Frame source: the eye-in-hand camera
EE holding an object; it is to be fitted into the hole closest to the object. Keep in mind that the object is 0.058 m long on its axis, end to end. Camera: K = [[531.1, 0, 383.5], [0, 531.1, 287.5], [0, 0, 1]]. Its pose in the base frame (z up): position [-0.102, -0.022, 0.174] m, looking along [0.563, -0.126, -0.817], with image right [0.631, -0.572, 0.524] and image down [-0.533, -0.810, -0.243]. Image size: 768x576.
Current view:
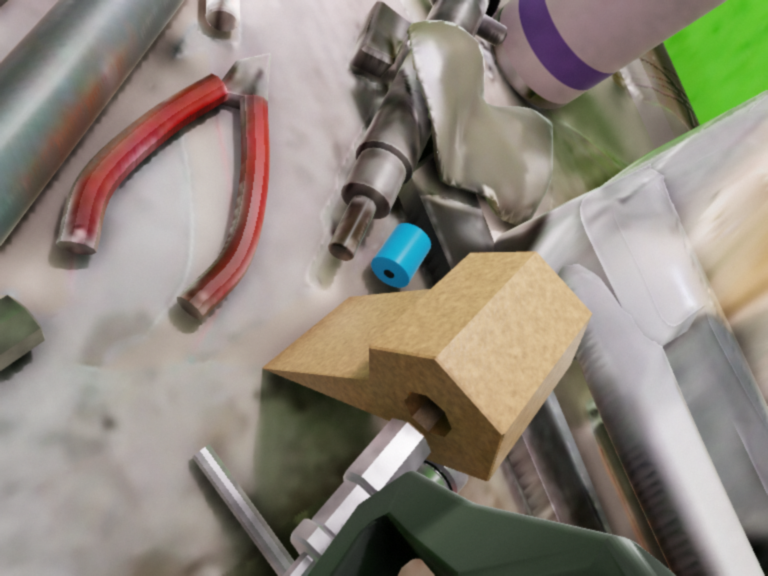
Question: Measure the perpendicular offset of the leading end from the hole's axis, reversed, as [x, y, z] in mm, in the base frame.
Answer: [0.0, 1.7, 2.9]
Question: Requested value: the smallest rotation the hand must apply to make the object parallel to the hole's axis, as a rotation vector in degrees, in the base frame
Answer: [0, -1, -1]
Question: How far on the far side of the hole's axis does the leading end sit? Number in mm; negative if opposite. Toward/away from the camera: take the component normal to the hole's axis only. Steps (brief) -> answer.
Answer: Leading end at x=410, y=436, hole at x=427, y=414
Gap along the axis ≈ 5.4 mm
Pushed straight in, it lands at x=424, y=420
Its miss has a component of 6.7 px away from the camera
Scale that way ≈ 2.01 px/mm
Offset = 6.7 / 2.01 = 3.3 mm
So: 3.3
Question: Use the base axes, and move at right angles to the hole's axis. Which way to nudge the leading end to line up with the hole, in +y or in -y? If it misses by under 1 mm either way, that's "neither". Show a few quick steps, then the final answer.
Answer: Move right ≈ -0.4 mm, along [0.00, -0.91, 0.40]
Move away from the camera ≈ -3.3 mm, along [0.00, -0.40, -0.91]
y: -0.4 × -0.91 + -3.3 × -0.4 = 1.7 mm
So: +y
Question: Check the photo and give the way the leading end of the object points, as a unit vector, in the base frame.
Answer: [1.00, 0.02, -0.01]
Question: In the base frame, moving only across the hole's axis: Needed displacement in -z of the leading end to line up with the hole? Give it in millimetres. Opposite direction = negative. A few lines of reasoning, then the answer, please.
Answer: Move right ≈ -0.4 mm, along [0.00, -0.91, 0.40]
Move away from the camera ≈ -3.3 mm, along [0.00, -0.40, -0.91]
z: -0.4 × 0.4 + -3.3 × -0.91 = 2.8 mm
So: -2.8
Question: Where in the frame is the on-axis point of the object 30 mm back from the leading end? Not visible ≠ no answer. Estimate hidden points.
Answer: x=322, y=542
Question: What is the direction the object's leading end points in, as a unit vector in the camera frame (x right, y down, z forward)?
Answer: [0.61, -0.55, 0.57]
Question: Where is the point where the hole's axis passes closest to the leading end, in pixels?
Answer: x=413, y=430
